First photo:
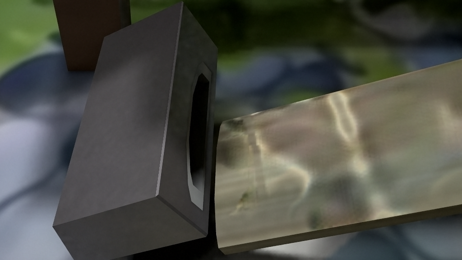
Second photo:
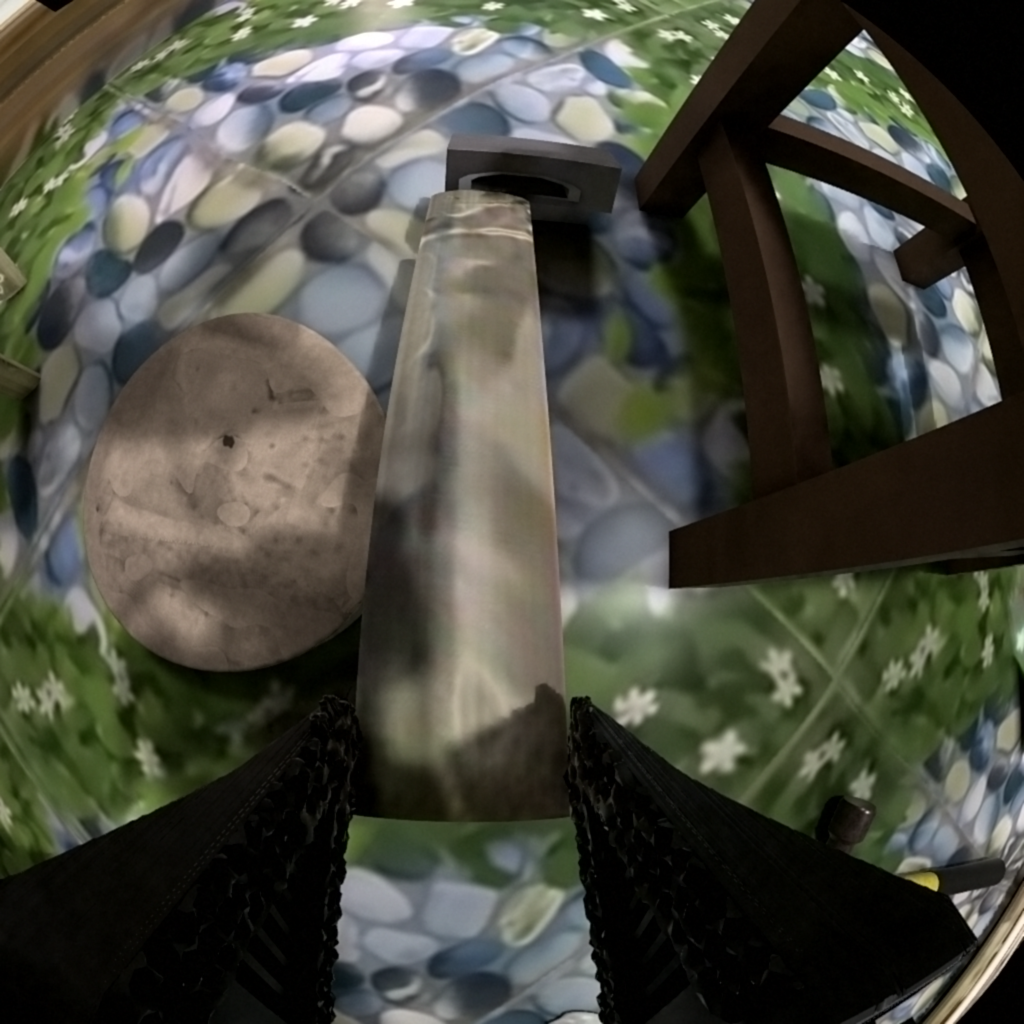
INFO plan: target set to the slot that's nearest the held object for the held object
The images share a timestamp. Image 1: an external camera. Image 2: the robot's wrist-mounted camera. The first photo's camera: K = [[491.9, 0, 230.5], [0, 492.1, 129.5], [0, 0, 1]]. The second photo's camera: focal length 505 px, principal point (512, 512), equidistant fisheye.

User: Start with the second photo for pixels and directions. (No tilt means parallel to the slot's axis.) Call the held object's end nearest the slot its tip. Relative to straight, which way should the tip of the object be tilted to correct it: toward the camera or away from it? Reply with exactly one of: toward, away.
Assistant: away
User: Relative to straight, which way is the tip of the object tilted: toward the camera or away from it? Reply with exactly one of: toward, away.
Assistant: toward
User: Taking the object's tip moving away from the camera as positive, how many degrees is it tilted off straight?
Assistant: -6°
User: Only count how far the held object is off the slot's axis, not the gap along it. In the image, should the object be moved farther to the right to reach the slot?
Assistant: Yes
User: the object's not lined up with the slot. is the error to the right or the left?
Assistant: to the left
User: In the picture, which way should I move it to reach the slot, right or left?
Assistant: right
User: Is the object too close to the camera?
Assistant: No.
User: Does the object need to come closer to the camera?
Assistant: Yes.
